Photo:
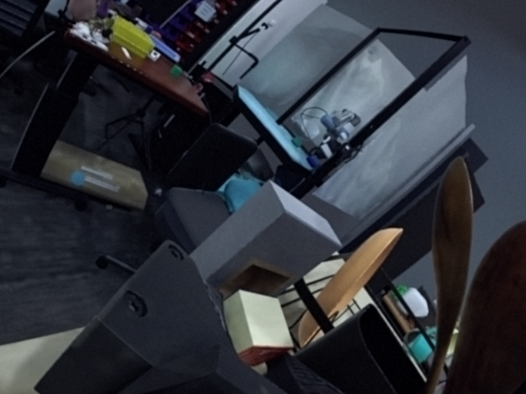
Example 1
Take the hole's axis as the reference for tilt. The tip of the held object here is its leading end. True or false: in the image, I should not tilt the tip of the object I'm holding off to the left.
False
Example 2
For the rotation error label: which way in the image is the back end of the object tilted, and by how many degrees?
Left, 3°
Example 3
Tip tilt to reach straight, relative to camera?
2° away from the camera.
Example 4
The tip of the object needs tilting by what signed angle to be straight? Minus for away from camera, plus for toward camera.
-2°
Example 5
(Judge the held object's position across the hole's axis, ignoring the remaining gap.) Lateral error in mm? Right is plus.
-9 mm
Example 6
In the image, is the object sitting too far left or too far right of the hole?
Left
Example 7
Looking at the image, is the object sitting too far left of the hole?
Yes
